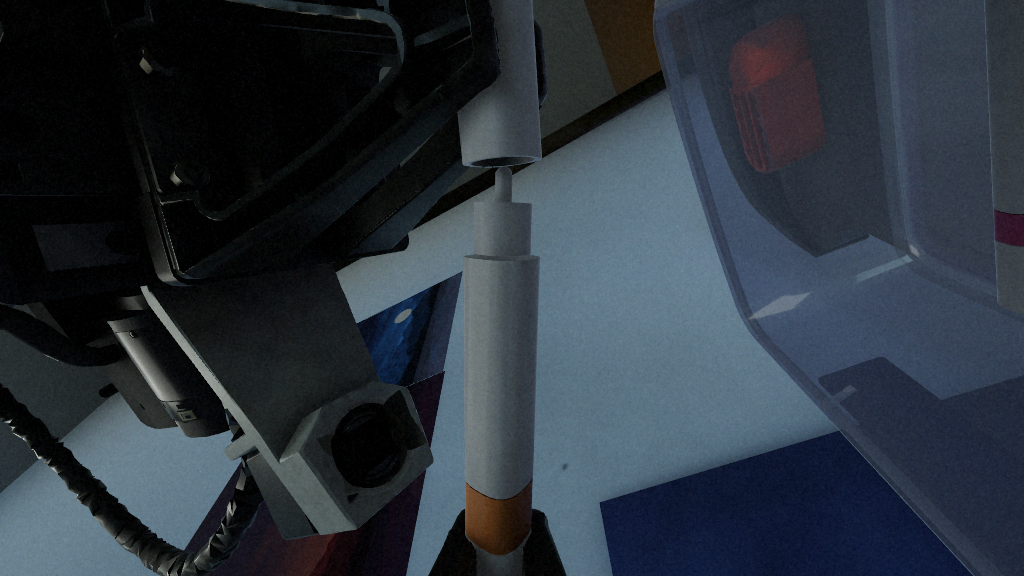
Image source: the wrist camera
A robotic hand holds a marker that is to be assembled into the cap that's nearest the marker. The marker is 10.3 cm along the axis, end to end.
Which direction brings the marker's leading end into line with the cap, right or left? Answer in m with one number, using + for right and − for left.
0.000
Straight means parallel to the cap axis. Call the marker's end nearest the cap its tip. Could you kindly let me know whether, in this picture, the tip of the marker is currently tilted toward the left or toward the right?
The tip is tilted toward the right.
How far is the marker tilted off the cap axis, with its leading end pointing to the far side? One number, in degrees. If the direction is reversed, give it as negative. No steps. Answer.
0.7
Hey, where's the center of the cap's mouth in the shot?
(502, 161)
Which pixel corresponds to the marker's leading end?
(503, 166)
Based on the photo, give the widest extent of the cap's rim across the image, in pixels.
64 px
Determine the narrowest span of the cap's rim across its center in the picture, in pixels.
9 px
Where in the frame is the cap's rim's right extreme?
(534, 159)
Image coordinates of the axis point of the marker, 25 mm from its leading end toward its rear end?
(501, 306)
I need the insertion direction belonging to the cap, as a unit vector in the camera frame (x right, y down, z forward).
[-0.08, -0.98, -0.20]
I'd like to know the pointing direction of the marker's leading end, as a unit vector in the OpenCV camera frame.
[0.02, -0.98, -0.19]
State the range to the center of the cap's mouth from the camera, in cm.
6.8 cm
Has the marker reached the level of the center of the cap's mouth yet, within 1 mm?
yes
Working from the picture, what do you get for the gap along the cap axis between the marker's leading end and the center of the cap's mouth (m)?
0.001 m
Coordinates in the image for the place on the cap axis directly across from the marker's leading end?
(503, 166)
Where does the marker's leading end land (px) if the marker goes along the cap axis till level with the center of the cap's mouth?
(503, 161)
